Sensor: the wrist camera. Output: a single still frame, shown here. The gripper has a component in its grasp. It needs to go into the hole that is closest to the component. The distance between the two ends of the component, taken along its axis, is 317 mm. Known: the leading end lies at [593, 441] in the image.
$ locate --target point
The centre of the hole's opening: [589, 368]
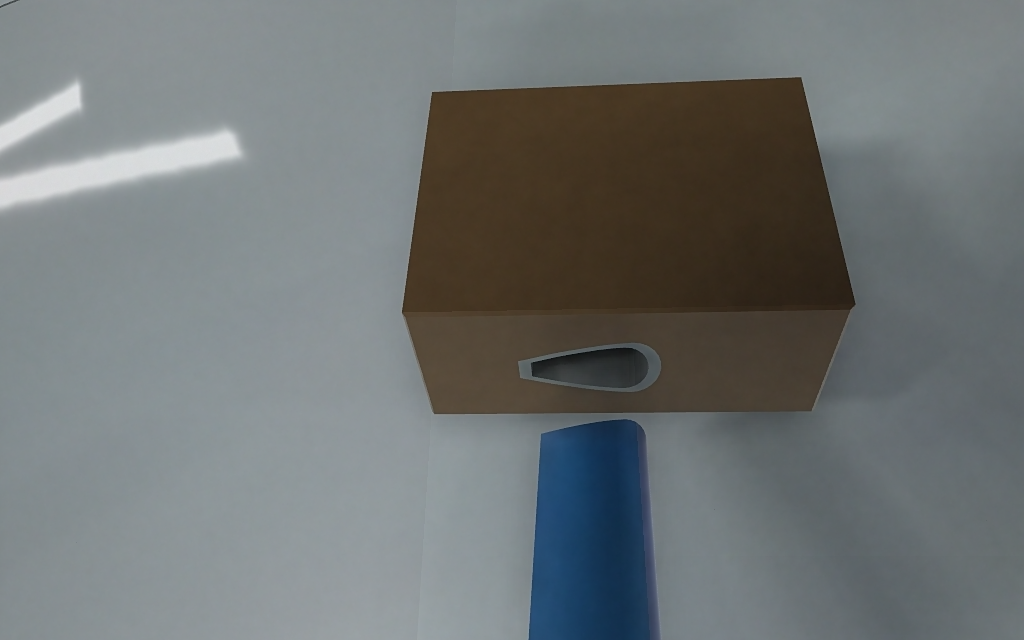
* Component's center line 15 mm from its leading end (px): [594, 537]
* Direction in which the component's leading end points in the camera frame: [0.07, -0.60, 0.80]
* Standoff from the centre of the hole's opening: 9.7 mm
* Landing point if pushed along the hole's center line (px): [592, 375]
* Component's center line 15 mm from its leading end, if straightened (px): [595, 558]
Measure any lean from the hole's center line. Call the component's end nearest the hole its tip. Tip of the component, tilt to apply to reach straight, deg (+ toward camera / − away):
17.4°
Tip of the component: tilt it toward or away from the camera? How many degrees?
Toward, 17.4°
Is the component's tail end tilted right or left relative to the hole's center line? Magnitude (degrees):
0.5° left
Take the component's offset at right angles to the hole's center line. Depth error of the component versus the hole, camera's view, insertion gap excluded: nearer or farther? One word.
farther
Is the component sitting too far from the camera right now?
Yes
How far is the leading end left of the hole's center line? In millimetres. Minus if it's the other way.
-0.3
